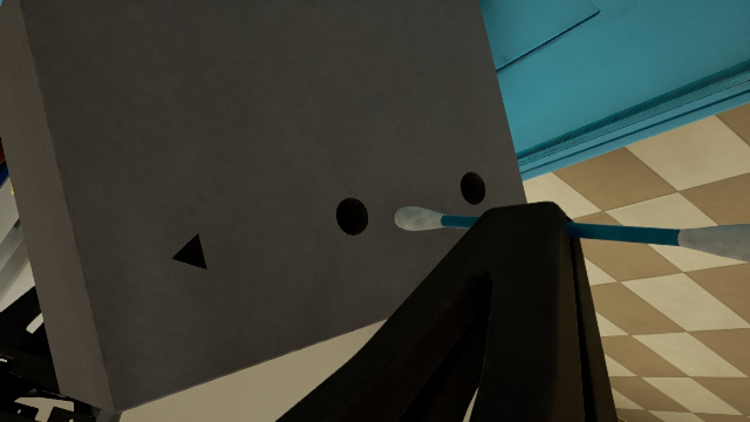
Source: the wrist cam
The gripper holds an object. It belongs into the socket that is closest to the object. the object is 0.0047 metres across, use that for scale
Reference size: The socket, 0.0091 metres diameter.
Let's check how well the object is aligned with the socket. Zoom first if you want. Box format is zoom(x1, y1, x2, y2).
zoom(260, 60, 550, 350)
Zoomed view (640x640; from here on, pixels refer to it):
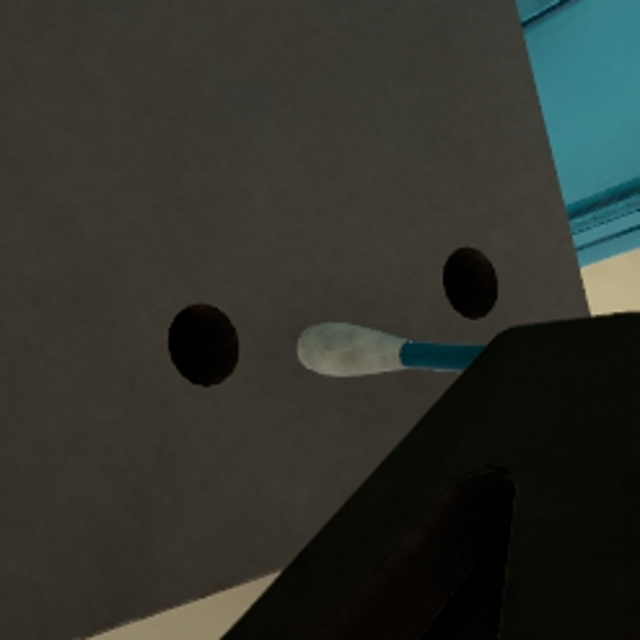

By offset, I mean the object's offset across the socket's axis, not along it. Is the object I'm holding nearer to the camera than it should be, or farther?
It's nearer than it should be.

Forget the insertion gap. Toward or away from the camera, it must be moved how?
Away from the camera

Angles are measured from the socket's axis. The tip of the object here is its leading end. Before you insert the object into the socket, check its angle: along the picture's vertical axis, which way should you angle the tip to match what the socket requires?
Down

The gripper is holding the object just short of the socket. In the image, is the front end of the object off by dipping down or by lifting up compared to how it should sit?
up

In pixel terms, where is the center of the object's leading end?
(304, 347)

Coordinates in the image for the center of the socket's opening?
(204, 344)

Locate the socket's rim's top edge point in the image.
(194, 303)

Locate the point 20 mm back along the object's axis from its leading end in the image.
(455, 357)

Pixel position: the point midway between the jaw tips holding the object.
(599, 337)

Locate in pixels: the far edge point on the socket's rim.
(238, 336)

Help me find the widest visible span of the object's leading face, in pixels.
44 px

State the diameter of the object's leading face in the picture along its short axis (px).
34 px

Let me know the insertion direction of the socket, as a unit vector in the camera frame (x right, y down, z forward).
[-0.56, 0.14, 0.81]

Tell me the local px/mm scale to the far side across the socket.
7.7

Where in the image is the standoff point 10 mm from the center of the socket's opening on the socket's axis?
(256, 331)

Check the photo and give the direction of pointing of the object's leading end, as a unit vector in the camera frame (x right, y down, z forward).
[-0.58, -0.04, 0.81]

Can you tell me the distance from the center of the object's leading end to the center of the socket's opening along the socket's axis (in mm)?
26.8 mm

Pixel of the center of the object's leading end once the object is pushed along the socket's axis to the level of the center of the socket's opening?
(155, 380)
